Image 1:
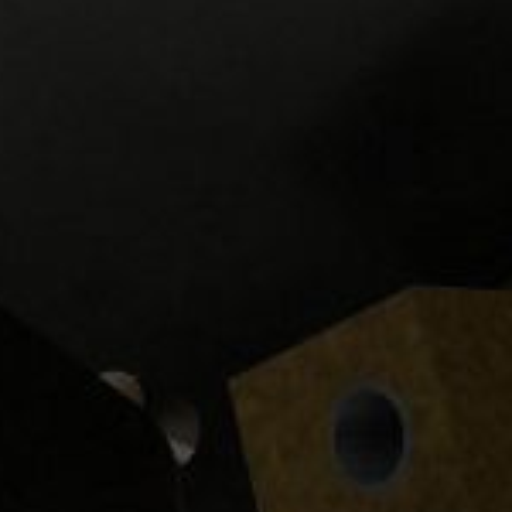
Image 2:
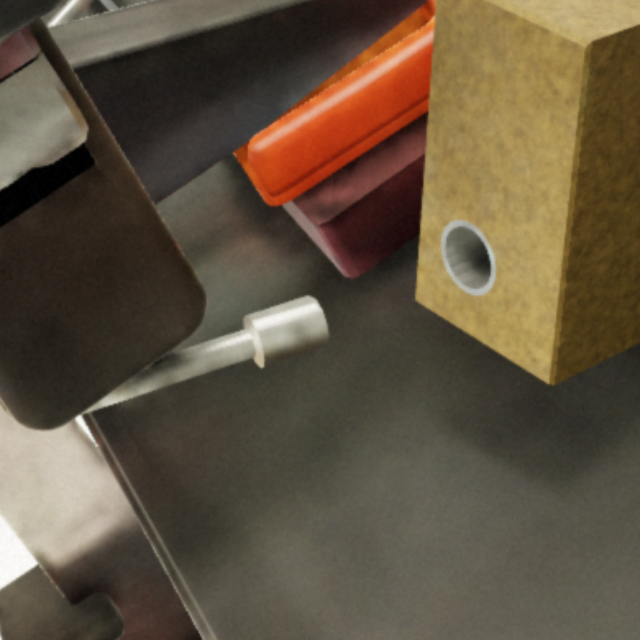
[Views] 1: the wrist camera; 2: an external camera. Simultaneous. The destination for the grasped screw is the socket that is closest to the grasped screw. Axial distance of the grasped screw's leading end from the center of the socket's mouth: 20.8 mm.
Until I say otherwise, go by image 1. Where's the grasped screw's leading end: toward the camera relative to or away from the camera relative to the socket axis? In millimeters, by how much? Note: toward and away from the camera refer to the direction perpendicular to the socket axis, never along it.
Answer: 0.3 mm toward
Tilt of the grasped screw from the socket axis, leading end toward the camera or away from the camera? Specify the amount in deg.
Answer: 14 degrees away
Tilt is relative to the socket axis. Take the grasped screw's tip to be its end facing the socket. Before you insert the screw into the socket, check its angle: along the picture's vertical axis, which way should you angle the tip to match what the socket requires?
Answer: Up
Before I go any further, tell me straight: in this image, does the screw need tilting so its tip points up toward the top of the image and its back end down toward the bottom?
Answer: Yes
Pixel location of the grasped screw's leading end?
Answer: (168, 435)
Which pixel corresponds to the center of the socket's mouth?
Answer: (368, 437)
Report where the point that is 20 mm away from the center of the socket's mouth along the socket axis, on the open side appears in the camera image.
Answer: (174, 439)
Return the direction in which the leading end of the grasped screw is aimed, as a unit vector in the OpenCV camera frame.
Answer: [0.54, 0.34, 0.77]
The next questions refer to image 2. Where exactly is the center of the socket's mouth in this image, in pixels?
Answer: (468, 257)
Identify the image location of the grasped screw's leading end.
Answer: (319, 320)
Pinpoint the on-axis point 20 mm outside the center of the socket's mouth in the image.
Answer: (327, 317)
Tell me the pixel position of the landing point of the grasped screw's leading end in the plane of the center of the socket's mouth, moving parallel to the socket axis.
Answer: (465, 257)
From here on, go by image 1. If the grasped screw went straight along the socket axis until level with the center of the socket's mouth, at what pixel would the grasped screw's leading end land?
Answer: (371, 433)
